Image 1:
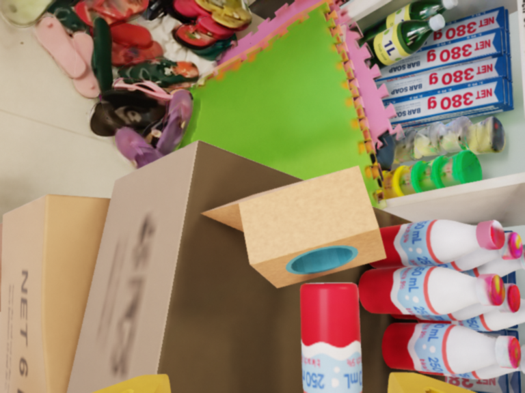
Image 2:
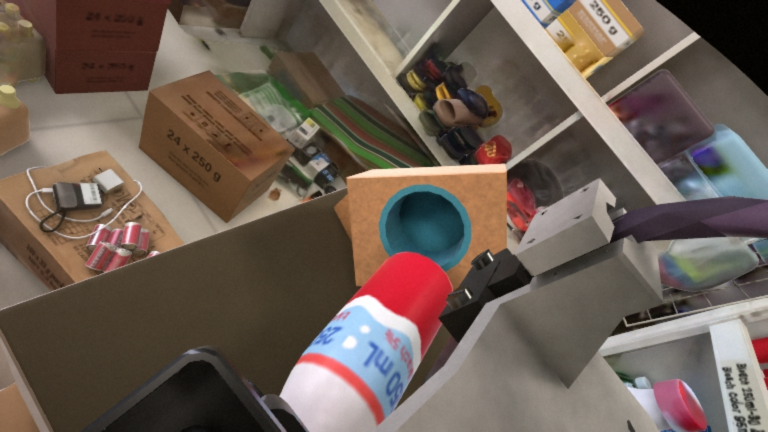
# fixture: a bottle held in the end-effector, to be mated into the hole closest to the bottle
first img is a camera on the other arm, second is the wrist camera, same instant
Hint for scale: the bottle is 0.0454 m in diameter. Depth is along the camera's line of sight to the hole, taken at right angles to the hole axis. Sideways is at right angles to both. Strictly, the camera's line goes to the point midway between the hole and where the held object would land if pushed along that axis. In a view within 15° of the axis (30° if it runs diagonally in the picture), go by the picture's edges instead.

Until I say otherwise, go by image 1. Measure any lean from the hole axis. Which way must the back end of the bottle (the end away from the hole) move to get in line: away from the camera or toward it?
Toward it

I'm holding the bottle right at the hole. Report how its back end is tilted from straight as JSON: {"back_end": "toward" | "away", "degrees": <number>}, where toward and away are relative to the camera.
{"back_end": "away", "degrees": 17}

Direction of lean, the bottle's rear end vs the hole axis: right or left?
left

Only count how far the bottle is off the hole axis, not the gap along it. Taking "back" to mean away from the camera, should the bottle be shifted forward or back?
forward
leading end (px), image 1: (328, 283)
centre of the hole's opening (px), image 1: (321, 260)
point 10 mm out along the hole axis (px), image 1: (325, 273)
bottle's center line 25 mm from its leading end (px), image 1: (329, 315)
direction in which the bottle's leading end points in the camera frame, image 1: [-0.01, -0.99, 0.16]
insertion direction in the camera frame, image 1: [-0.18, -0.87, 0.46]
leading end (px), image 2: (418, 282)
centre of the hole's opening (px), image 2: (423, 230)
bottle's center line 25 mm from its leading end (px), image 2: (399, 309)
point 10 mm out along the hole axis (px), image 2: (420, 235)
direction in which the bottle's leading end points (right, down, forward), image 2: [0.49, -0.45, 0.74]
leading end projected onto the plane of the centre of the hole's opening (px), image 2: (421, 276)
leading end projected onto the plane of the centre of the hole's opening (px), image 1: (325, 271)

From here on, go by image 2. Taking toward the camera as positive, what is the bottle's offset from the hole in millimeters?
-26 mm

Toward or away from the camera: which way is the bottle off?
Away from the camera
